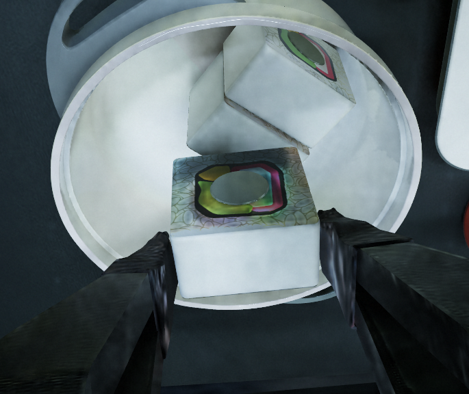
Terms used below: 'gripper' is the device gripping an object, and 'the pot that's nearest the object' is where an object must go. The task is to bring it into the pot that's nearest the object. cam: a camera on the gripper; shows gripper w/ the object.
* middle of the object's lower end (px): (237, 181)
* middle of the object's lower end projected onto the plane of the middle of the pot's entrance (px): (236, 175)
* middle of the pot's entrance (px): (237, 193)
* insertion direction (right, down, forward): [-0.04, -0.64, 0.77]

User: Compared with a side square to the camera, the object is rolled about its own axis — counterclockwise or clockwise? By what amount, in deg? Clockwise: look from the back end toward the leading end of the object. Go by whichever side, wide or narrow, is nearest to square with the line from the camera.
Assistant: clockwise, 2°

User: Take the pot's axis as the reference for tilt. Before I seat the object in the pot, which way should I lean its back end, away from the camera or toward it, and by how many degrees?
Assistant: Away from the camera, by 5 degrees.
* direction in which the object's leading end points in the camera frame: [-0.04, -0.58, 0.82]
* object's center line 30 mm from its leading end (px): (245, 244)

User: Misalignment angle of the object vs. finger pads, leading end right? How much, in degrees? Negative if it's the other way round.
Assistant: 0

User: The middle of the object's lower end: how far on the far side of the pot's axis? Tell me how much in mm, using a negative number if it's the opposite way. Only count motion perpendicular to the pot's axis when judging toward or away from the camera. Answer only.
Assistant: -6.9

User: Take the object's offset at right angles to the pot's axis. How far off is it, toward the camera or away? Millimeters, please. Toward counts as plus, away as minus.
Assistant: +6.9 mm

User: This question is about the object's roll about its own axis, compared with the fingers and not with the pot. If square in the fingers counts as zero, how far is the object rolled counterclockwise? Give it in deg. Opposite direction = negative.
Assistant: 0
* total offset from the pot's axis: 7.0 mm
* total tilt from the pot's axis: 5°
